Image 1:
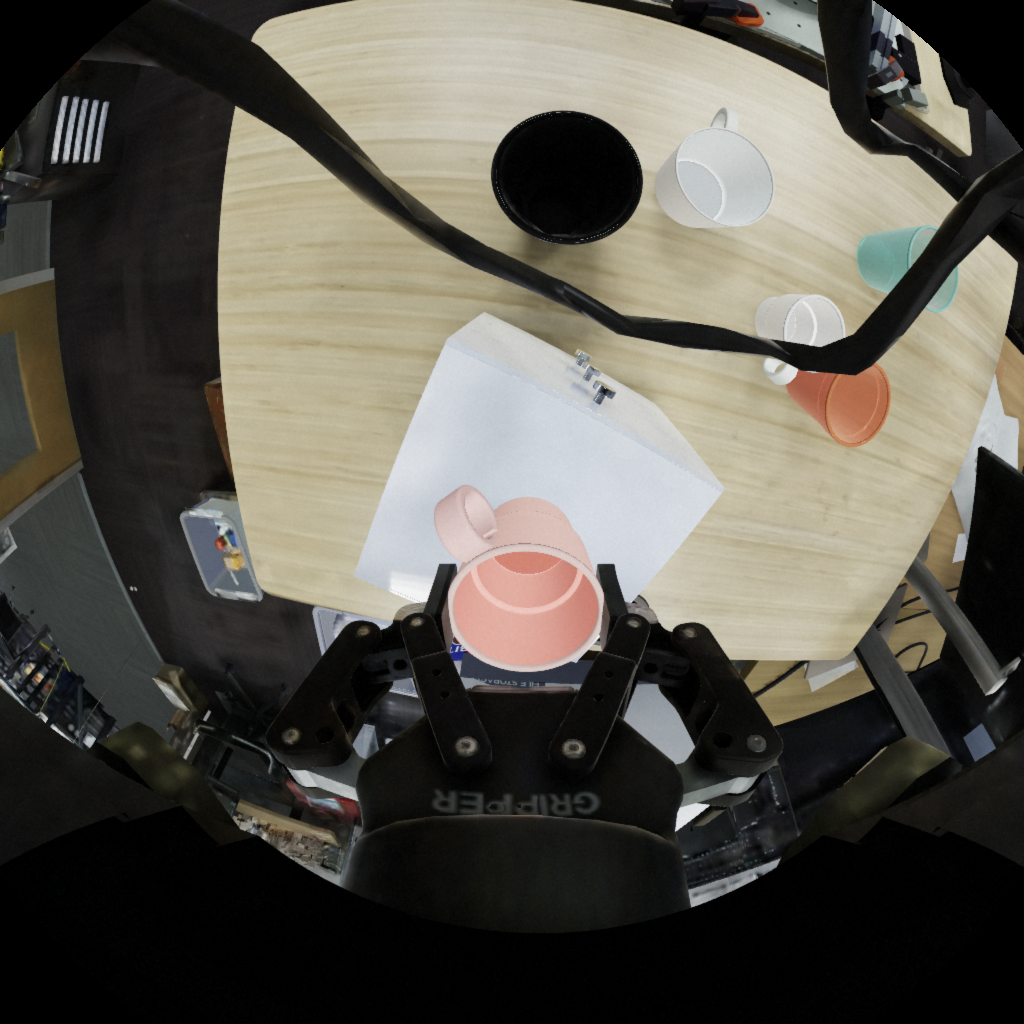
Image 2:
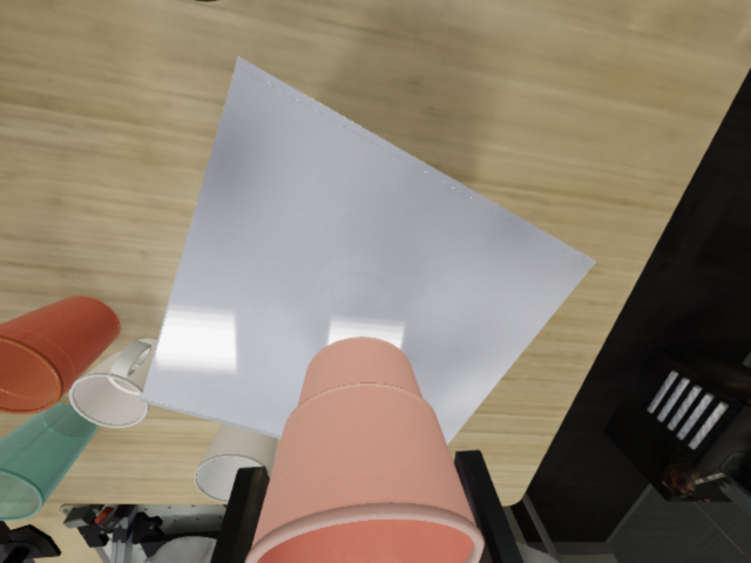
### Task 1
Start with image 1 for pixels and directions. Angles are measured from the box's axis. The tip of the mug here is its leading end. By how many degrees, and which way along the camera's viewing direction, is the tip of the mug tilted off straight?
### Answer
7° away from the camera
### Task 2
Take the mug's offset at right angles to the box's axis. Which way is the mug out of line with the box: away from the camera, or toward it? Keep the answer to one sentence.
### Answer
It is out of line toward the camera.
